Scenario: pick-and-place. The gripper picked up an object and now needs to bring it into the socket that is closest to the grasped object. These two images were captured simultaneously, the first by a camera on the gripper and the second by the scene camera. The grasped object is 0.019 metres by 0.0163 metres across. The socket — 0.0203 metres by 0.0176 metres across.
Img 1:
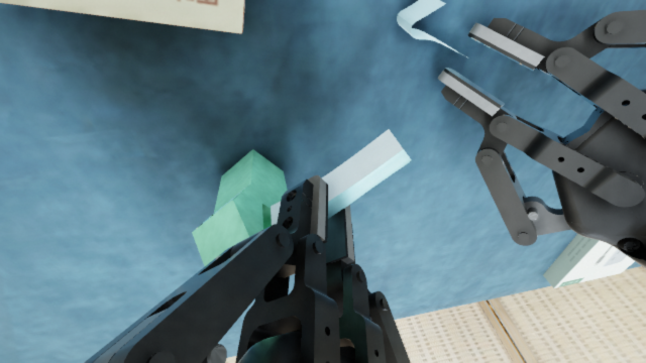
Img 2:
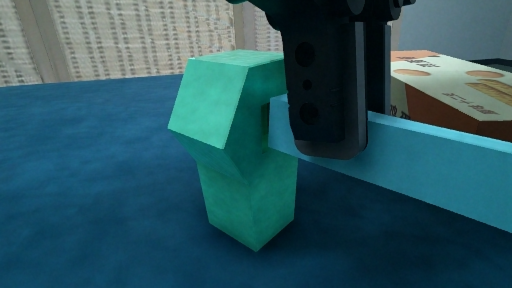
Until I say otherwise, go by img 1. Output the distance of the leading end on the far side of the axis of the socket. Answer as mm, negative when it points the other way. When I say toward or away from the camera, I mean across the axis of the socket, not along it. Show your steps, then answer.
Img 1: leading end at (281, 225), socket at (274, 223)
Img 2: leading end at (282, 118), socket at (275, 124)
Let g be the gap along the axis, d the offset away from img 1's camera, and s the offset downward in img 1
s ≈ 3.2 mm
In img 1 it looks 2.6 mm out along the axis: 0.86 g + 0.52 d - 0.01 s = 2.6
In img 2 it looks -2.8 mm across the axis (down is positive): 0.96 d - 0.28 s = -2.8
Solving: g = 4.3 mm, d = -2.0 mm
Answer: -2.0
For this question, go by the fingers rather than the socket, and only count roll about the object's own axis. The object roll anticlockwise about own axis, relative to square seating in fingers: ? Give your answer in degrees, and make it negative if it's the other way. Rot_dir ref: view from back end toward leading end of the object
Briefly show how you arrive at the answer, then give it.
Across its leading end, its midline runs from (271, 218) to (291, 231)
Square in the fingers, that would run from (271, 217) to (291, 232)
So it's rolled about 2° anticlockwise
Answer: 2
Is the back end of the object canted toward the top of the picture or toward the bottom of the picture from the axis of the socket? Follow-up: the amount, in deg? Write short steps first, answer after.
Leading end at (281, 225)
50 mm back along its center line: (354, 173)
If it were straight, that would be at (354, 173)
The difference has a component of 0.4 px toward the top of the picture
At about 2.0 px/mm, that's 0.4 / 2.0 = 0.2 mm
Its back end leans asin(0.2 / 50) = 0° that way
Answer: 0 degrees
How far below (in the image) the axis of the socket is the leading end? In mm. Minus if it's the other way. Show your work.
Leading end at (281, 225), socket at (274, 223)
Gap along the axis ≈ 4.2 mm
Pushed straight in, it lands at (276, 229)
Its miss has a component of 5.8 px toward the bottom of the picture
Scale that way ≈ 1.78 px/mm
Offset = 5.8 / 1.78 = 3.3 mm
Answer: 3.3
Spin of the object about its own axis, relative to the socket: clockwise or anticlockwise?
Clockwise
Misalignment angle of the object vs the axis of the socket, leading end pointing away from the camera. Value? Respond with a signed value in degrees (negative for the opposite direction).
-2
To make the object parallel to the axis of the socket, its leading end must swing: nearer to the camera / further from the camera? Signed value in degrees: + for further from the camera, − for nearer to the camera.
2
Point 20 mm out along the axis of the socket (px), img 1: (300, 204)
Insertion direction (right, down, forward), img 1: [-0.77, 0.56, 0.32]
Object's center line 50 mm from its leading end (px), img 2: (420, 157)
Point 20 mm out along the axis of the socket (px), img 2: (318, 135)
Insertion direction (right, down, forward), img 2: [-0.75, -0.25, 0.61]
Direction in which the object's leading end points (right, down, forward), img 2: [-0.74, -0.28, 0.61]
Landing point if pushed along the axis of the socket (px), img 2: (273, 116)
